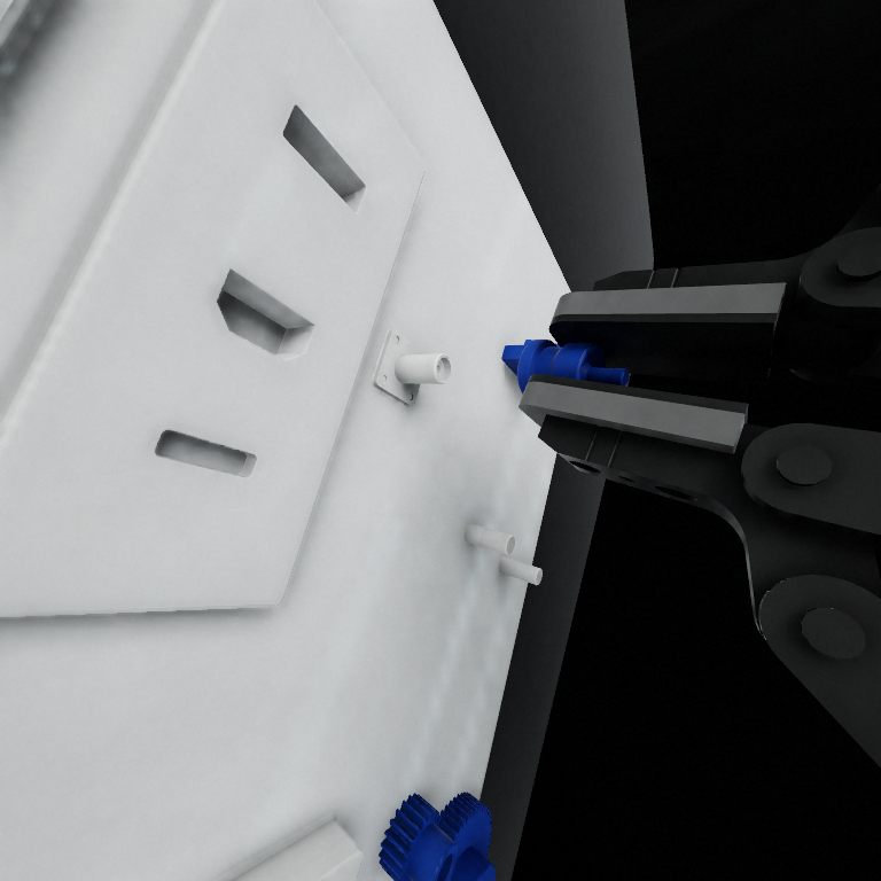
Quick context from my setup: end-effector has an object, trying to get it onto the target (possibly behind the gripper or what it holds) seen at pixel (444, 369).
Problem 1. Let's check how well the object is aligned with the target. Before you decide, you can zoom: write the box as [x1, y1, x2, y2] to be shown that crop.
[350, 190, 710, 550]
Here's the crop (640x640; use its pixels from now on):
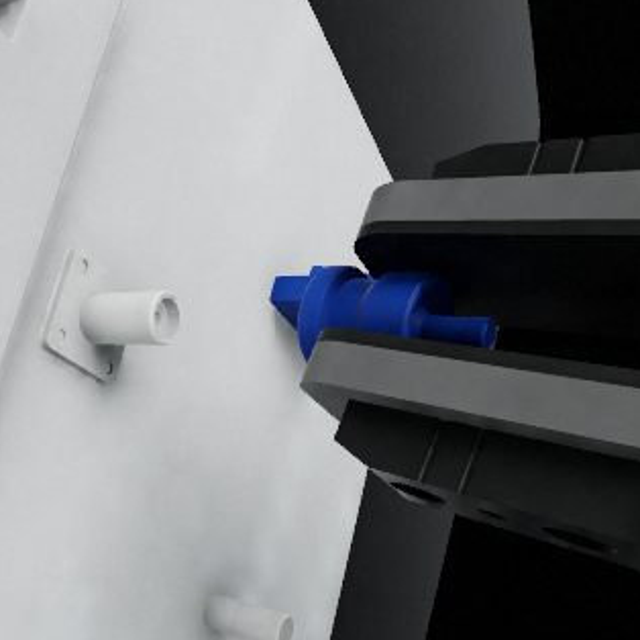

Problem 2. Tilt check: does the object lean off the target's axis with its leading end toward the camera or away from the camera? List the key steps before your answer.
If it were straight, the object would be seen about 66° from end-on
It's seen about 57° from end-on
Its back end leans 66 - 57 = 9° toward the camera, so its leading end points away from the camera
Answer: away

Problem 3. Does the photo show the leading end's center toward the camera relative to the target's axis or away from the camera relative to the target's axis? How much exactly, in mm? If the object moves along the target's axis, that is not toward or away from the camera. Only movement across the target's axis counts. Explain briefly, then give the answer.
Leading end at (327, 319), target at (167, 318)
Gap along the axis ≈ 25.3 mm
Pushed straight on, it lands at (175, 320)
Its miss has a component of 8.1 px away from the camera
Scale that way ≈ 3.84 px/mm
Offset = 8.1 / 3.84 = 2.1 mm
Answer: away, 2.1 mm

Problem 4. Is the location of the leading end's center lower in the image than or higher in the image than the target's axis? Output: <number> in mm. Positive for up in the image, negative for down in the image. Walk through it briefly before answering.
Leading end at (327, 319), target at (167, 318)
Gap along the axis ≈ 25.3 mm
Pushed straight on, it lands at (175, 320)
Its miss has a component of 1.6 px down in the image
Scale that way ≈ 6.55 px/mm
Offset = 1.6 / 6.55 = 0.2 mm
Answer: -0.2

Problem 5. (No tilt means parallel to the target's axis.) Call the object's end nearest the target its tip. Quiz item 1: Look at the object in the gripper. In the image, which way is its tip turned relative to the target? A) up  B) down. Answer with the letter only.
A
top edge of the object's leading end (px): (332, 265)
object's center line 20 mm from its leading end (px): (476, 332)
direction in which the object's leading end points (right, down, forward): [-0.68, -0.20, 0.70]
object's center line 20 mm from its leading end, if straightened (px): (487, 319)
